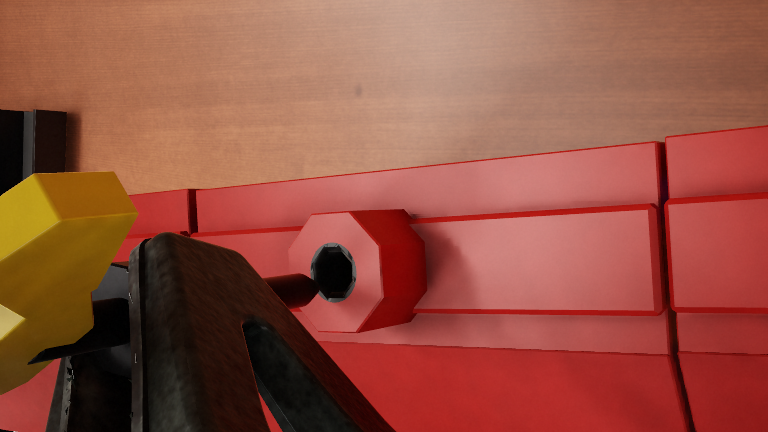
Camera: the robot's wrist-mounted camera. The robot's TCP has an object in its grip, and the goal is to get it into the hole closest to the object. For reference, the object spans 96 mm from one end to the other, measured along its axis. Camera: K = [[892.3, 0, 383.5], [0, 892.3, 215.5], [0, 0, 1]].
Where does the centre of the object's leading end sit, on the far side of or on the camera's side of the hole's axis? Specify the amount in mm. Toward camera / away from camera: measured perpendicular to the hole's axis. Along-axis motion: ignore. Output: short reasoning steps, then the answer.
Leading end at (314, 287), hole at (332, 272)
Gap along the axis ≈ 1.9 mm
Pushed straight in, it lands at (321, 286)
Its miss has a component of 13.4 px away from the camera
Scale that way ≈ 4.16 px/mm
Offset = 13.4 / 4.16 = 3.2 mm
Final answer: Far side, 3.2 mm
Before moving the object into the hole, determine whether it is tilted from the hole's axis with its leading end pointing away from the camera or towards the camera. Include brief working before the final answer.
If it were straight, the object would be seen about 41° from end-on
It's seen about 27° from end-on
Its tail end leans 41 - 27 = 14° towards the camera, so its leading end points away from the camera
Final answer: Away
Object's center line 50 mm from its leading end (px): (139, 317)
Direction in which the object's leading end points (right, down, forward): [0.38, 0.00, 0.92]
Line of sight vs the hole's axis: 40°
